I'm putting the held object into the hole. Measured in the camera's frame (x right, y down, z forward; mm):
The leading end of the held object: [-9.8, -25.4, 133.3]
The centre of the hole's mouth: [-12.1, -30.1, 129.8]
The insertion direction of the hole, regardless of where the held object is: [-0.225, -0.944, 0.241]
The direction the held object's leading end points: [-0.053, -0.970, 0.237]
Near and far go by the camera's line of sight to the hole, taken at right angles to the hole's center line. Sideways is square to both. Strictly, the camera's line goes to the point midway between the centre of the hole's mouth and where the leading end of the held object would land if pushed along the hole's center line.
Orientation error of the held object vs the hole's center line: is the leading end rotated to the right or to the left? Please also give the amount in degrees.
Right, 10°

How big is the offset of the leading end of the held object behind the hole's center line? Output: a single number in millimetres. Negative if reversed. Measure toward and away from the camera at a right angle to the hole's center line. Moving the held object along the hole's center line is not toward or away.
4.6

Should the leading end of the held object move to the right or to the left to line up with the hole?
Left
